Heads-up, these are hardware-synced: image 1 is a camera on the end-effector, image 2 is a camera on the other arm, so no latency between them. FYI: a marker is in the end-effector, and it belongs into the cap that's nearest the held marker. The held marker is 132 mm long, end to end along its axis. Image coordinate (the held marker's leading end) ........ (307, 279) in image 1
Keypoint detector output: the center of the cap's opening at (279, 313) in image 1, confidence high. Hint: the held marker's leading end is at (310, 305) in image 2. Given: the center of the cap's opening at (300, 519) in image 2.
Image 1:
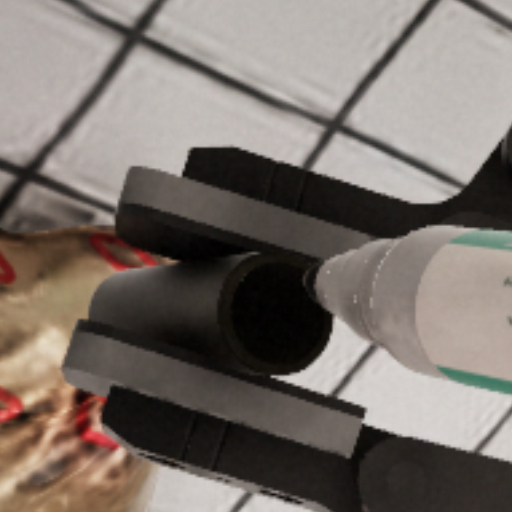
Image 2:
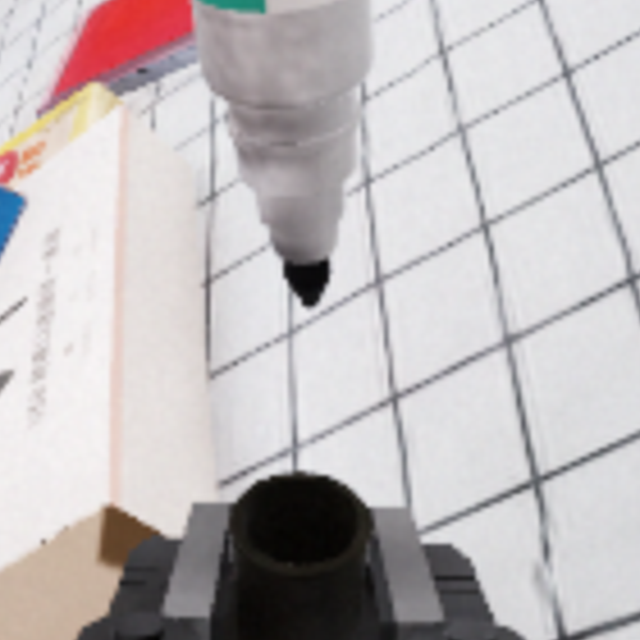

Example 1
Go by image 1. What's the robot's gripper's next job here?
Tilt the marker's rear end 6° up in the image, pivoting on its leading end. Shift the marker 4 mm down in the image and 8 mm farther from the camera. Then push it straight in.
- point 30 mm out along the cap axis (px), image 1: (404, 310)
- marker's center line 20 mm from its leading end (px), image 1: (397, 294)
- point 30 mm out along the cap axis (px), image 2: (308, 302)
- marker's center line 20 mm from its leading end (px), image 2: (295, 140)
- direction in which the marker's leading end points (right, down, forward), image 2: [0.07, 0.75, 0.66]
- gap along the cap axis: 23 mm
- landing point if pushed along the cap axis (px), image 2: (305, 462)
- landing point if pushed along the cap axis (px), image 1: (217, 284)
